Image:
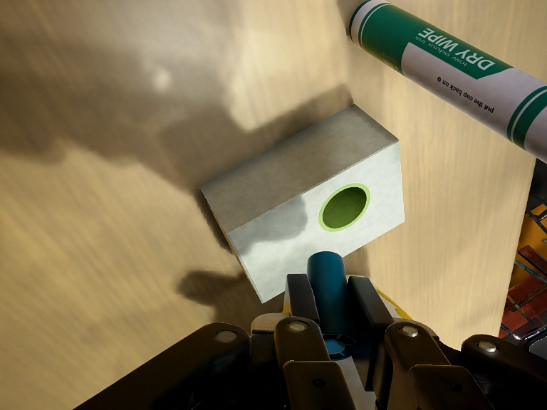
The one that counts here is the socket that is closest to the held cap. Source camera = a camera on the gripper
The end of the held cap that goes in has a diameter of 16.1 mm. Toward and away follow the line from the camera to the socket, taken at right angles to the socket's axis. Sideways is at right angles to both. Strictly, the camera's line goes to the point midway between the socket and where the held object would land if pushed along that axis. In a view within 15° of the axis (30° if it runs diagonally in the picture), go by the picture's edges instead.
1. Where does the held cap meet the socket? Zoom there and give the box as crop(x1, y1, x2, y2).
crop(210, 170, 450, 410)
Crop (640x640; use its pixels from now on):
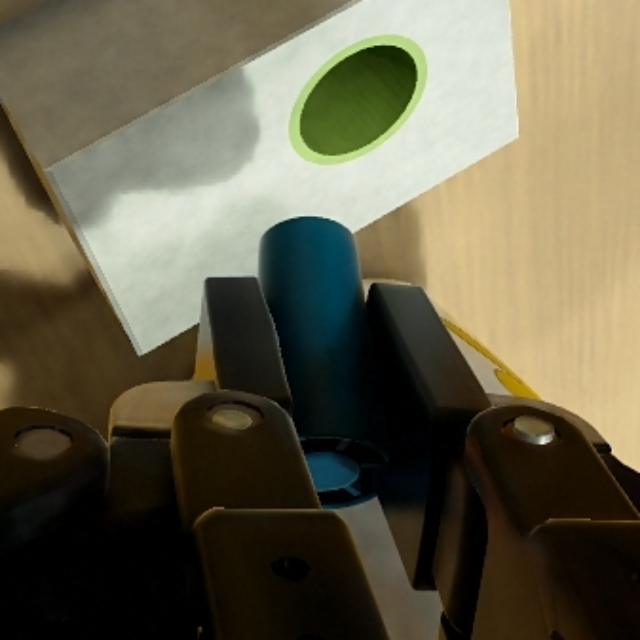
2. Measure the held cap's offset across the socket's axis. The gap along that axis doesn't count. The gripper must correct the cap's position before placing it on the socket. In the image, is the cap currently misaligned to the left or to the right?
To the left
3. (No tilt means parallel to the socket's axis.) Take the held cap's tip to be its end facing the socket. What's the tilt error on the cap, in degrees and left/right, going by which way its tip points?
25° right
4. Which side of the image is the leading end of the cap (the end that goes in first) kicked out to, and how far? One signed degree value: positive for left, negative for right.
-25°
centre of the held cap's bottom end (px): (307, 245)
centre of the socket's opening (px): (359, 101)
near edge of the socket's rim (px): (333, 66)
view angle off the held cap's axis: 51°
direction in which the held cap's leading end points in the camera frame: [0.03, -0.70, 0.72]
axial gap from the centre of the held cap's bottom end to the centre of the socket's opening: 17.1 mm
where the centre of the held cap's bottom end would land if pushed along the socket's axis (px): (249, 169)
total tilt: 27°
